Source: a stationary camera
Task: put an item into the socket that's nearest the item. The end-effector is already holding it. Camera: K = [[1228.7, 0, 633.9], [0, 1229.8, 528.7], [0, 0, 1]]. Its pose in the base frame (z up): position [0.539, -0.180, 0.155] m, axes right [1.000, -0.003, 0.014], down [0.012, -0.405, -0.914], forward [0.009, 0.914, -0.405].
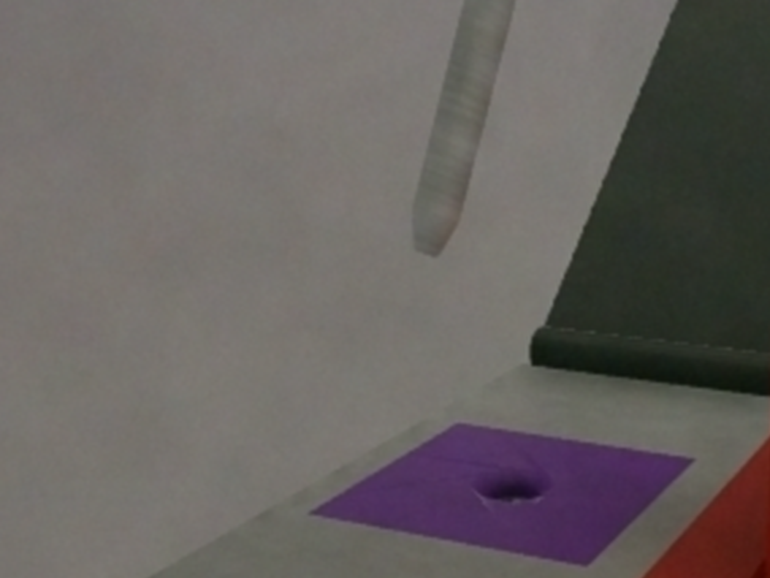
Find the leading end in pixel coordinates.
[425, 254]
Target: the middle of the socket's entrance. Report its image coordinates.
[513, 484]
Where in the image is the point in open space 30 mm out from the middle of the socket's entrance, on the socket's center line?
[505, 226]
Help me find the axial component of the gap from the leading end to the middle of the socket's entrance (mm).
28.1 mm
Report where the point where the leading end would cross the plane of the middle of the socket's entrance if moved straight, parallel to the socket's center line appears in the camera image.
[439, 504]
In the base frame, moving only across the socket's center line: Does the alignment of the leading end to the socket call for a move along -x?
no
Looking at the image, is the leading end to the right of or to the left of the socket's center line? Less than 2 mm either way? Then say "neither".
left
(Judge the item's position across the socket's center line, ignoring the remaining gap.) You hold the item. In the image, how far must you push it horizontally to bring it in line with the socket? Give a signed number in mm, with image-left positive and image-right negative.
-8.5 mm
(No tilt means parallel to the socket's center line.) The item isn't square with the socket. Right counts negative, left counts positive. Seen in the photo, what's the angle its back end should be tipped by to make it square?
17°
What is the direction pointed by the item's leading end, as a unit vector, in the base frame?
[-0.27, -0.21, -0.94]
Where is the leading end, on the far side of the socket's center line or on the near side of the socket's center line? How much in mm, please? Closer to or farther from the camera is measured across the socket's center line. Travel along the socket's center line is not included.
near side, 5.1 mm
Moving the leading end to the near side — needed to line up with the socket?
no
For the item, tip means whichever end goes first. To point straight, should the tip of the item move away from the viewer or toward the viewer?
away
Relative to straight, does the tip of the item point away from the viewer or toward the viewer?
toward
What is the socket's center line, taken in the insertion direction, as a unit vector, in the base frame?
[0.00, 0.00, -1.00]
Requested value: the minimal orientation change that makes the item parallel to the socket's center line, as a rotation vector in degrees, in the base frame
[12, -16, 0]
